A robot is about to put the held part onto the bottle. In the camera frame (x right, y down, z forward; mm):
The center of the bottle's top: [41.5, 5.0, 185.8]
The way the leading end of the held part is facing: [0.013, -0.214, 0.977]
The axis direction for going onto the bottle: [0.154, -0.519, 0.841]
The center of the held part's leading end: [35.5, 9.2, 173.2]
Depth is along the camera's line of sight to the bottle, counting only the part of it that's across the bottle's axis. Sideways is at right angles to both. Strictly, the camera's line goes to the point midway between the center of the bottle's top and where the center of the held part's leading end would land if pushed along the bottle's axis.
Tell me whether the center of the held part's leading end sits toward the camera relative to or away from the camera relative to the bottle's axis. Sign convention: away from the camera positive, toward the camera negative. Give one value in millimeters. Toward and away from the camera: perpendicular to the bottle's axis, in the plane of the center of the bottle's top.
-3.6

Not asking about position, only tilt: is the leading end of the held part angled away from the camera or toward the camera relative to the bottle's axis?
Away

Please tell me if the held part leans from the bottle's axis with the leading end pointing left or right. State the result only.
Left

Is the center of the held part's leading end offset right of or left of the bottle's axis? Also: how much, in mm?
Left, 3.4 mm
